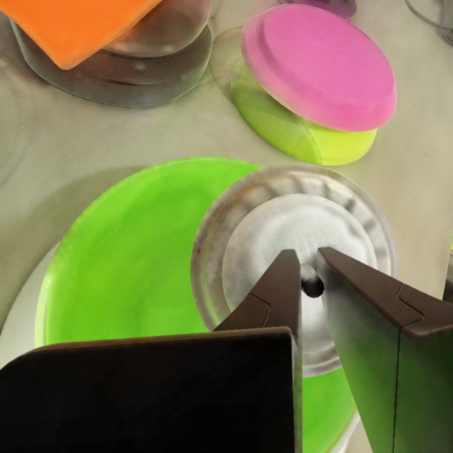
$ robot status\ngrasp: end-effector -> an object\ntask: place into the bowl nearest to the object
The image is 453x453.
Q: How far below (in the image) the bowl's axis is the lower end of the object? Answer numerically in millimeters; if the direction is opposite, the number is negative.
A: 2.7
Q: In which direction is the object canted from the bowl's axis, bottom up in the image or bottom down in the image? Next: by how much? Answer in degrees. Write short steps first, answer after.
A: Bottom at (295, 266)
30 mm back along its center line: (306, 278)
If it were straight, that would be at (331, 233)
The difference has a component of 42.7 px down in the image
At about 2.93 px/mm, that's 42.7 / 2.93 = 14.6 mm
Its tail end leans asin(14.6 / 30) = 29° that way, so its bottom points up in the image
Answer: up, 29°
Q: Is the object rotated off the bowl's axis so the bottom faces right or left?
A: right
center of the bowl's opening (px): (232, 289)
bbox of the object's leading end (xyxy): [190, 163, 397, 376]
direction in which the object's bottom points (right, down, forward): [-0.05, 0.12, 0.99]
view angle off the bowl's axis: 23°
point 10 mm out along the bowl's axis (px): (237, 282)
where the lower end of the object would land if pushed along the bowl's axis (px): (260, 298)
